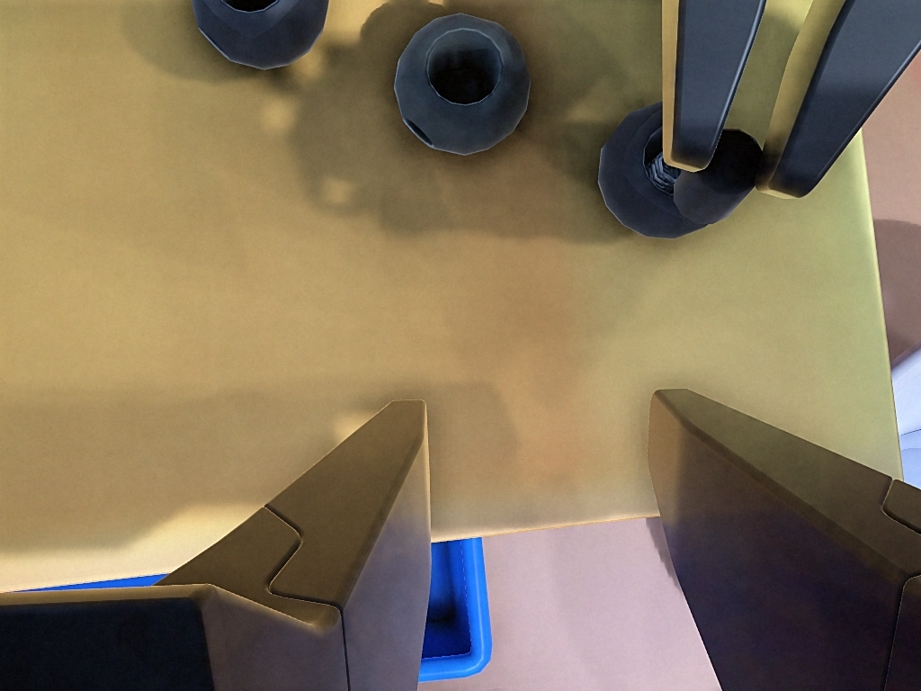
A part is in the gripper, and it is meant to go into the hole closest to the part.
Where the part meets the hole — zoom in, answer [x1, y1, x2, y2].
[570, 10, 830, 270]
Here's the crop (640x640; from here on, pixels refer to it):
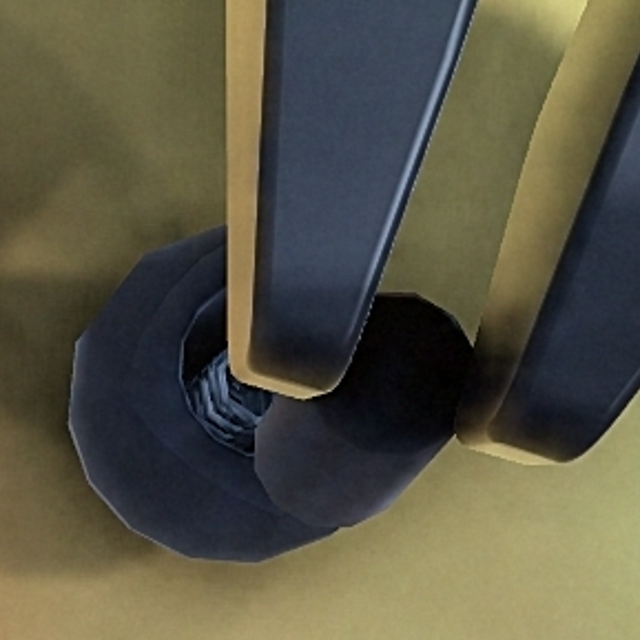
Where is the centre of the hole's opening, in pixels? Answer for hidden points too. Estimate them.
[271, 365]
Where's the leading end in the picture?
[328, 455]
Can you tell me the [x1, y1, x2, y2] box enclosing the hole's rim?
[182, 276, 360, 455]
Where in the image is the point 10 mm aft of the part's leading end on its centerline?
[378, 389]
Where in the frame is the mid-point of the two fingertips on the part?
[406, 423]
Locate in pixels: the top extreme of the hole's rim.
[271, 275]
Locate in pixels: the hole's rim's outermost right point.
[361, 366]
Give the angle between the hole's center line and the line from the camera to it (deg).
20°
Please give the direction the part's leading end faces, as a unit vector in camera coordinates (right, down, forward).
[0.03, 0.14, 0.99]
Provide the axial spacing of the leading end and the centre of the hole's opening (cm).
0.27 cm
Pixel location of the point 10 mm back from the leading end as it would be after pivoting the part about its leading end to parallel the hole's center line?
[394, 415]
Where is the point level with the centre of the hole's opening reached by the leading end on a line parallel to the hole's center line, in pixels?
[313, 465]
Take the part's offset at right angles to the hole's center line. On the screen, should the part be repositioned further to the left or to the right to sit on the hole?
It should be repositioned further to the left.
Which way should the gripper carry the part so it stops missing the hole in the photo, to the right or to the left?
It should carry it to the left.
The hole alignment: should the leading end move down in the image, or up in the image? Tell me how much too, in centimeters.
Up, 0.51 cm
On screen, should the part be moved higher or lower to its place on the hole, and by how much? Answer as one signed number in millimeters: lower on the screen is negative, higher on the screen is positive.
+5.1 mm
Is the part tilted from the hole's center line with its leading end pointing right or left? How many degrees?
Right, 4°
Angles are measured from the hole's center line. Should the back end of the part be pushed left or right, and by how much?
Right, 4°
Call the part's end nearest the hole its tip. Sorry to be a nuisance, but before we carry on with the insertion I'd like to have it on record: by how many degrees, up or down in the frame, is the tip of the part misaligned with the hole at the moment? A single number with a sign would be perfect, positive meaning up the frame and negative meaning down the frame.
-7°
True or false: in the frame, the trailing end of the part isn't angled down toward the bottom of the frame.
True
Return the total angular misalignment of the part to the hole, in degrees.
8°
